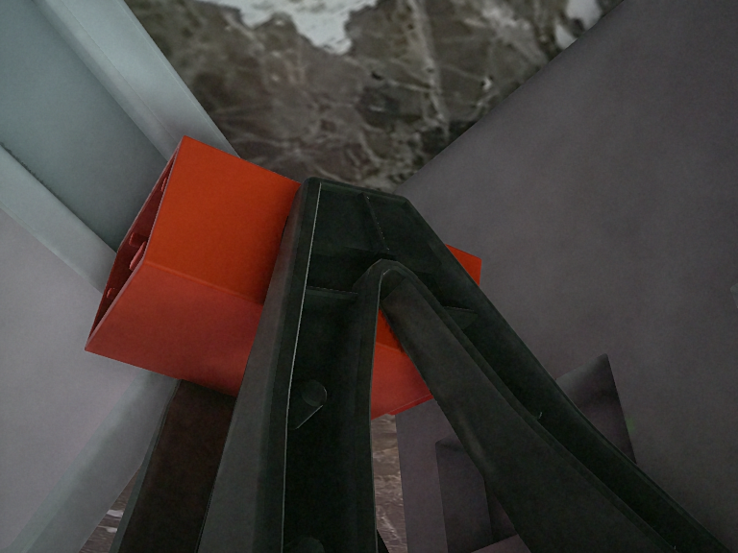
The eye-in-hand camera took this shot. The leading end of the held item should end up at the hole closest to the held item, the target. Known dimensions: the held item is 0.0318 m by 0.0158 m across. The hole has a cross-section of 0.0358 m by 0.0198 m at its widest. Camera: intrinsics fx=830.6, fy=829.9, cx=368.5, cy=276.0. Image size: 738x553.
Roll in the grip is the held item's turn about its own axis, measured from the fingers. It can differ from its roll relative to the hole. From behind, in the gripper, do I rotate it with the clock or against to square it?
against
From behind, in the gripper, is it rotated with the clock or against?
with
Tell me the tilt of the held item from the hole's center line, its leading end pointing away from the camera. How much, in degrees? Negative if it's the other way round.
-13
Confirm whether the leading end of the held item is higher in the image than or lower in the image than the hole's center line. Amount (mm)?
9.1 mm higher
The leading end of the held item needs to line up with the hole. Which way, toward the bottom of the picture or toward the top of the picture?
Down
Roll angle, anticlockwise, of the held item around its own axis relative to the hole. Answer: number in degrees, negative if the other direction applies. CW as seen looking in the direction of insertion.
-14
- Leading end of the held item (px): [438, 362]
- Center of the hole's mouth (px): [524, 461]
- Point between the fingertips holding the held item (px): [289, 289]
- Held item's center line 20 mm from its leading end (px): [305, 315]
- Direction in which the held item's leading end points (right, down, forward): [0.87, 0.34, 0.35]
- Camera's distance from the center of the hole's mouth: 12.8 cm
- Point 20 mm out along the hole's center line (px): [426, 430]
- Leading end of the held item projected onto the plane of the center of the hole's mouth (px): [542, 402]
